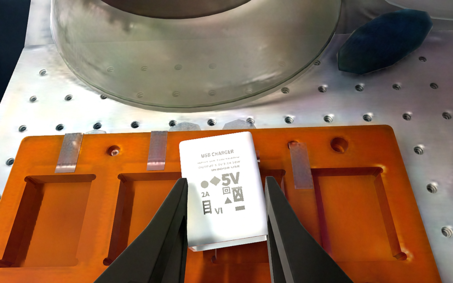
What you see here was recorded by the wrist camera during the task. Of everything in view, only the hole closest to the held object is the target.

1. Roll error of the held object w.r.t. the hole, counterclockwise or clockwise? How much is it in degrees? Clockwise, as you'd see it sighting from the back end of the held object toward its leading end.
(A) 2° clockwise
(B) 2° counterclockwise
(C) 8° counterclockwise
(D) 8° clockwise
C

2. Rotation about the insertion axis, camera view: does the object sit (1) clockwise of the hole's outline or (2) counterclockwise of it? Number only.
2

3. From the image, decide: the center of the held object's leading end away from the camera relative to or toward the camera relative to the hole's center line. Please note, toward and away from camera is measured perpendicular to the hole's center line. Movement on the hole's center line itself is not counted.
away

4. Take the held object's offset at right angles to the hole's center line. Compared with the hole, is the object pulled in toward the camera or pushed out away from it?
Pushed out

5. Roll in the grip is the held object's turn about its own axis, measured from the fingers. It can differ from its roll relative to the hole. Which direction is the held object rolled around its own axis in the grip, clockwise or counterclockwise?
counterclockwise

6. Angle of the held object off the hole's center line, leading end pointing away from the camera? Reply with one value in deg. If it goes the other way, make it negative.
9

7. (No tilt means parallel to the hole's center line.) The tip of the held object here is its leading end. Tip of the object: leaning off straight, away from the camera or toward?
Away

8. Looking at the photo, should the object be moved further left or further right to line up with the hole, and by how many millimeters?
Further right, 12.7 mm

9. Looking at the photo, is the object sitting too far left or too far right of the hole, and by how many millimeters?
Too far left, 12.7 mm
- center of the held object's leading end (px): (224,196)
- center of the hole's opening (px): (250,213)
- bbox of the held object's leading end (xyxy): [185, 147, 267, 251]
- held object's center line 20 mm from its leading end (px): (222,186)
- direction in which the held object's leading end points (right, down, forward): [0.03, 0.38, 0.93]
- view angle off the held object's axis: 13°
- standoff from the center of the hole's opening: 8.0 mm
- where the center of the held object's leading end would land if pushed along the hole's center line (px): (224,202)
